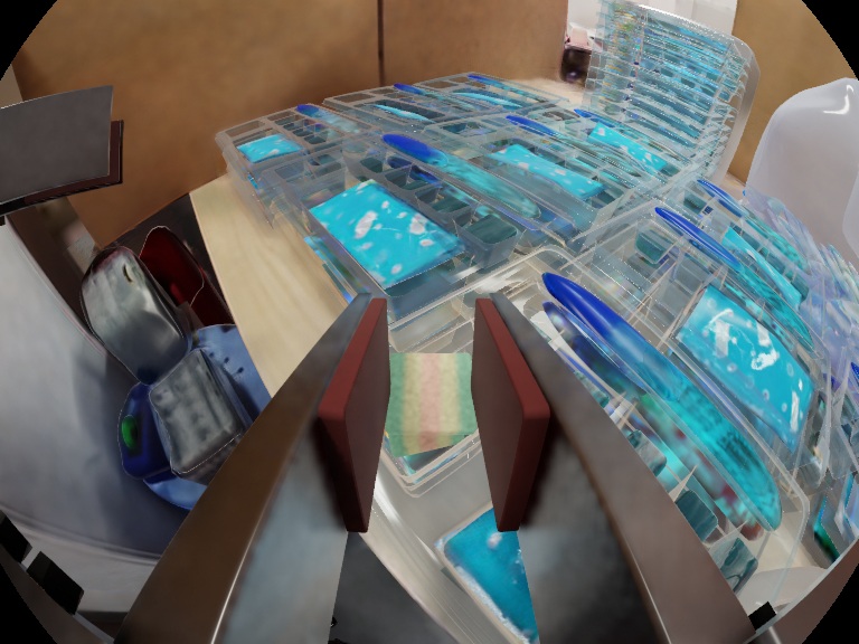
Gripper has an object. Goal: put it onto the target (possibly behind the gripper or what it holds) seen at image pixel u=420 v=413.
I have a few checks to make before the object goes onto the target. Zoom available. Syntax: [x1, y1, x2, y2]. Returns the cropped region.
[340, 340, 510, 510]
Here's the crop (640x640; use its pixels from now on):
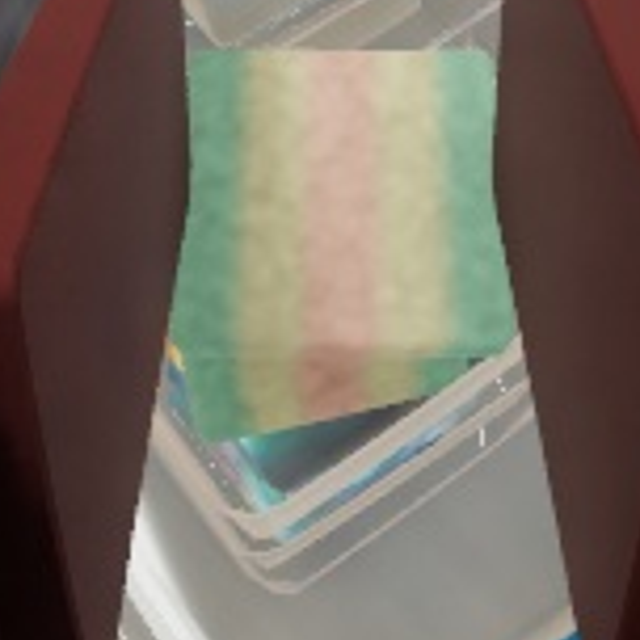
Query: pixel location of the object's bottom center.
(341, 207)
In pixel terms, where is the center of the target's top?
(302, 278)
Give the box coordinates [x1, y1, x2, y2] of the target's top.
[143, 131, 475, 440]
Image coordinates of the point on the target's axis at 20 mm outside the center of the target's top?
(296, 151)
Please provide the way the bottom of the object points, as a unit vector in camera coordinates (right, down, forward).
[-0.01, 0.63, 0.77]
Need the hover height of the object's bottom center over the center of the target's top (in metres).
0.0160 m
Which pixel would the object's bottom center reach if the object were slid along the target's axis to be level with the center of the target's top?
(339, 301)
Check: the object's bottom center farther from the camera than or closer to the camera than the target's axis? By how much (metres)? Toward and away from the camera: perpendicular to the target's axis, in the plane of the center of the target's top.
closer, 0.0019 m
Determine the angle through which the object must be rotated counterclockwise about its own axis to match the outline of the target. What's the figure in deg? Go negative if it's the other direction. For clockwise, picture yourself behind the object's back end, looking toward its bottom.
13.9
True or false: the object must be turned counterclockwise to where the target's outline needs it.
True
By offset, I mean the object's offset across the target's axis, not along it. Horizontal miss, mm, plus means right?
2.8 mm
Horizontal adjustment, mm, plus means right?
-2.8 mm
